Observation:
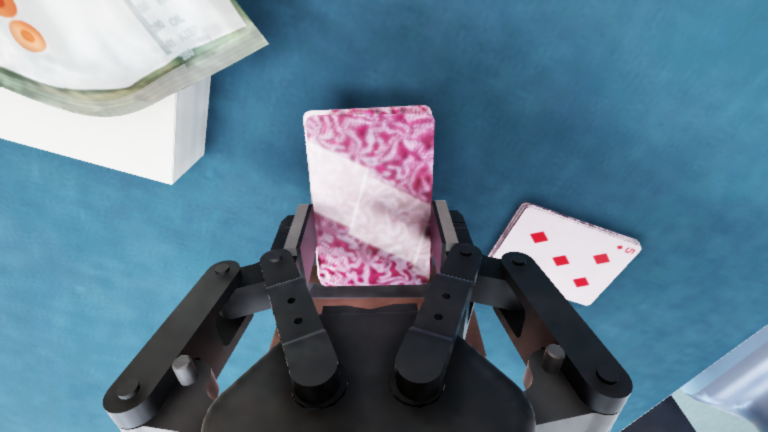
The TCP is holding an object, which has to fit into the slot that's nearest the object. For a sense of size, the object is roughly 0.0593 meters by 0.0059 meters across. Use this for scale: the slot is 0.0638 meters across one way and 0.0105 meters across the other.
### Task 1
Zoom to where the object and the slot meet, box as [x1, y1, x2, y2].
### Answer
[200, 10, 540, 350]
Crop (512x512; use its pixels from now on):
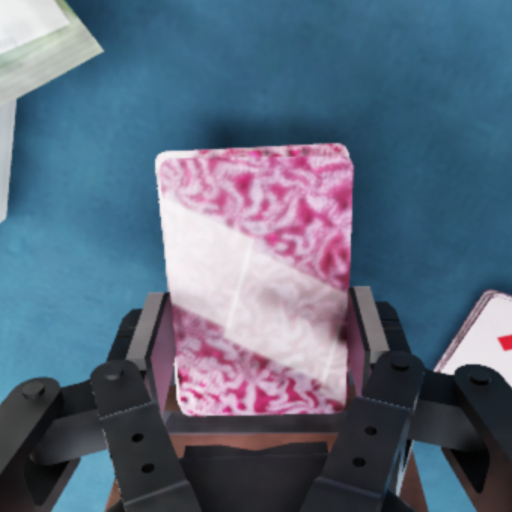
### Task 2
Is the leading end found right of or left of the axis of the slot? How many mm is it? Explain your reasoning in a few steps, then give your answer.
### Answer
Leading end at (263, 410), slot at (257, 422)
Gap along the axis ≈ 1.9 mm
Pushed straight in, it lands at (263, 414)
Its miss has a component of 7.1 px right
Scale that way ≈ 2.85 px/mm
Offset = 7.1 / 2.85 = 2.5 mm
=> 2.5 mm right
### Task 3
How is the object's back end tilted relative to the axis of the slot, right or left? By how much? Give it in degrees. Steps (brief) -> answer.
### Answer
Leading end at (263, 410)
50 mm back along its center line: (258, 275)
If it were straight, that would be at (260, 287)
The difference has a component of 1.3 px left
At about 3.2 px/mm, that's 1.3 / 3.2 = 0.4 mm
Its back end leans asin(0.4 / 50) = 0° that way
=> 0°
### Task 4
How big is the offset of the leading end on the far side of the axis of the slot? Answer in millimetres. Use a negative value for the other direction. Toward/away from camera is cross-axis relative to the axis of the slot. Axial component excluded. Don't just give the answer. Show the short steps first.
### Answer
Leading end at (263, 410), slot at (257, 422)
Gap along the axis ≈ 1.9 mm
Pushed straight in, it lands at (263, 414)
Its miss has a component of 7.0 px away from the camera
Scale that way ≈ 1.97 px/mm
Offset = 7.0 / 1.97 = 3.6 mm
=> 3.6
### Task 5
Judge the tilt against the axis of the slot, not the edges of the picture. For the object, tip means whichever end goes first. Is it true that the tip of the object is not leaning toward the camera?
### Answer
No
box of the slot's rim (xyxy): [165, 411, 349, 432]
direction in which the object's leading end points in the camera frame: [0.03, 0.93, 0.36]
